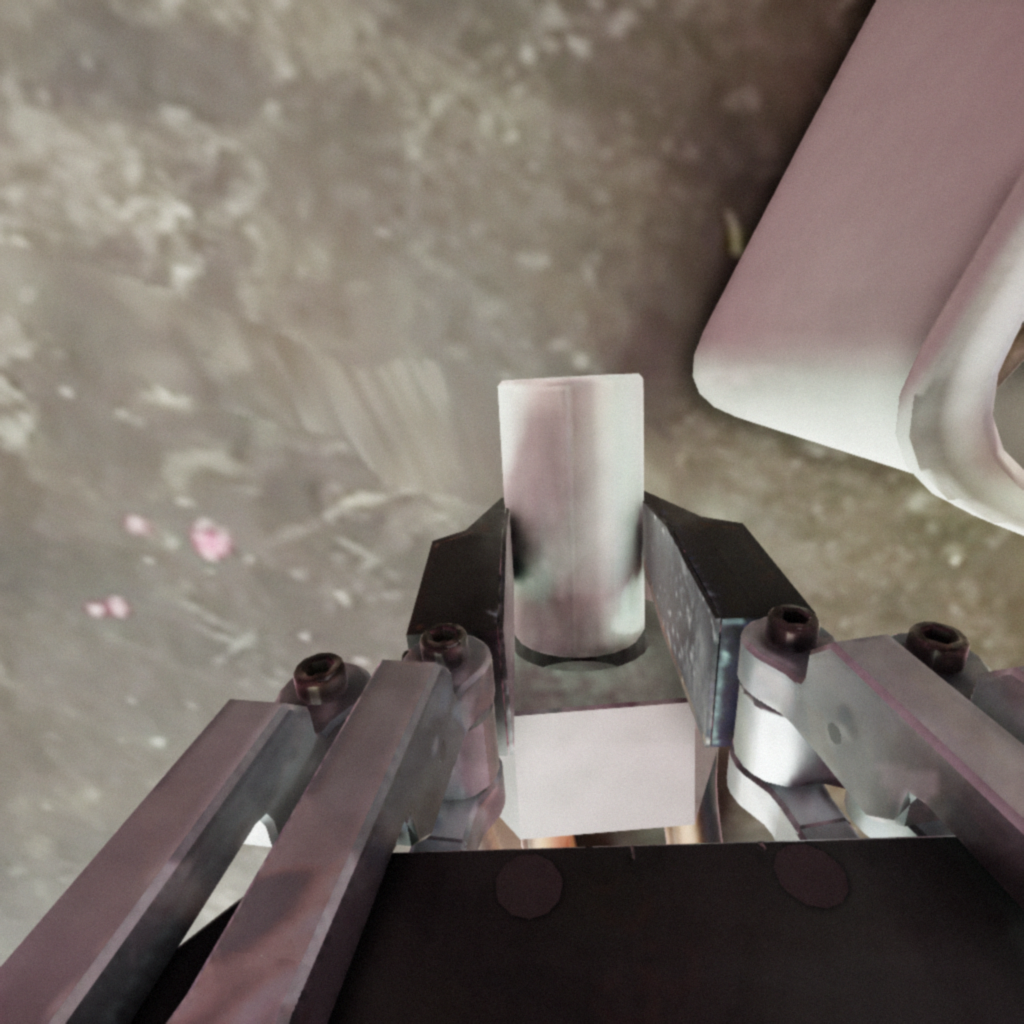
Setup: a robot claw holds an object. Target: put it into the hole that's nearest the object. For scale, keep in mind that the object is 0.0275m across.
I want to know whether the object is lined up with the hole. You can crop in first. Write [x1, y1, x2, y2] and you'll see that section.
[380, 390, 790, 800]
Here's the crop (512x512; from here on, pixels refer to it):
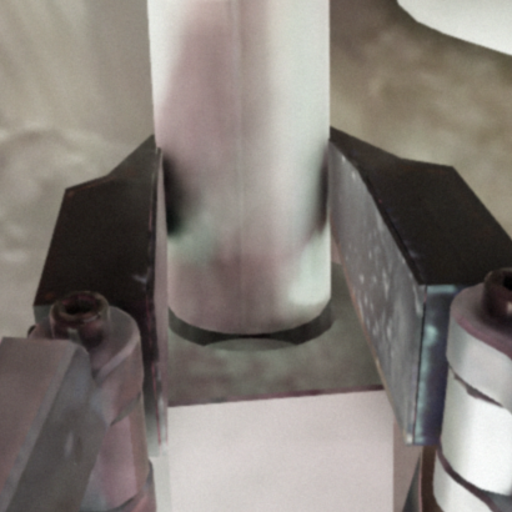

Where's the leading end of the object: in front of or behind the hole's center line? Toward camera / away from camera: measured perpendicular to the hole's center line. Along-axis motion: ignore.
behind

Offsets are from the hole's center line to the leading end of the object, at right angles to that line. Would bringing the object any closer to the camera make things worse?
No
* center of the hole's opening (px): [249, 310]
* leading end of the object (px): [246, 298]
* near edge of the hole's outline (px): [250, 351]
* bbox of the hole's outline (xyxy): [163, 277, 336, 351]
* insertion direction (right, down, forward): [0.06, 0.97, 0.22]
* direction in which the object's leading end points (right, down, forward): [0.05, 0.97, 0.22]
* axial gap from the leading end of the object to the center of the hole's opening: 1.4 mm
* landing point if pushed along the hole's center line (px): [247, 306]
